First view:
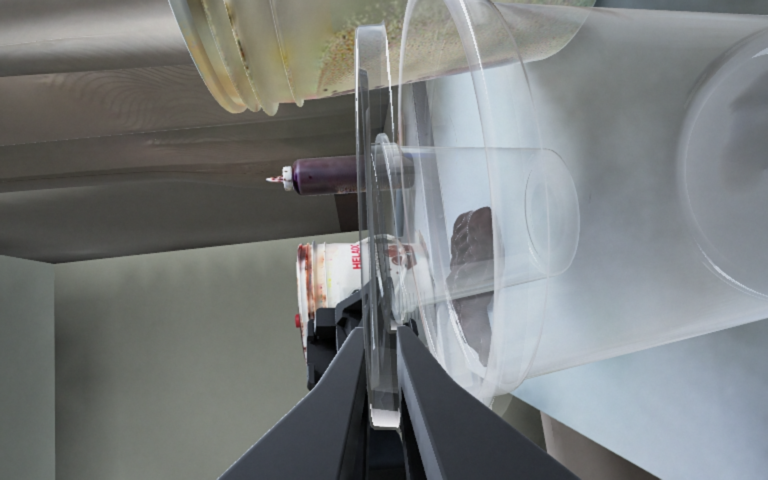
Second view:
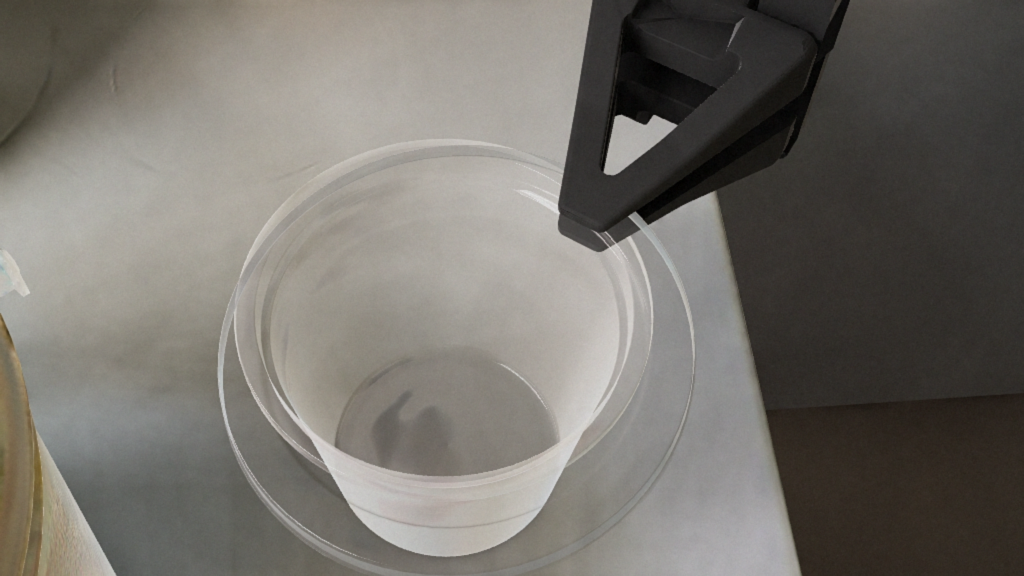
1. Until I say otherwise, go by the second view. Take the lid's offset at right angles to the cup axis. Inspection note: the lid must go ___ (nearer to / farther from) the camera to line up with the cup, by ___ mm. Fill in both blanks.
Farther from, 22.4 mm
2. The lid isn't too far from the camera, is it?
No, it isn't.
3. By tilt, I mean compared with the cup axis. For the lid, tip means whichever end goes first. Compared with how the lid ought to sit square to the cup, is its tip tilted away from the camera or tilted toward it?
Away from the camera
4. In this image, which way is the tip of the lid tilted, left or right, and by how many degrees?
Right, 4 degrees
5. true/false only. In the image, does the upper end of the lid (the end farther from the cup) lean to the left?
true
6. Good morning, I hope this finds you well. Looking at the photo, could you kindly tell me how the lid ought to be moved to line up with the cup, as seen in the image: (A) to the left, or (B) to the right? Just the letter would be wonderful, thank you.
A
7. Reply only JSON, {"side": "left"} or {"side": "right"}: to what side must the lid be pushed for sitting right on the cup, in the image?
{"side": "left"}
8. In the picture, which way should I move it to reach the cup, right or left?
left
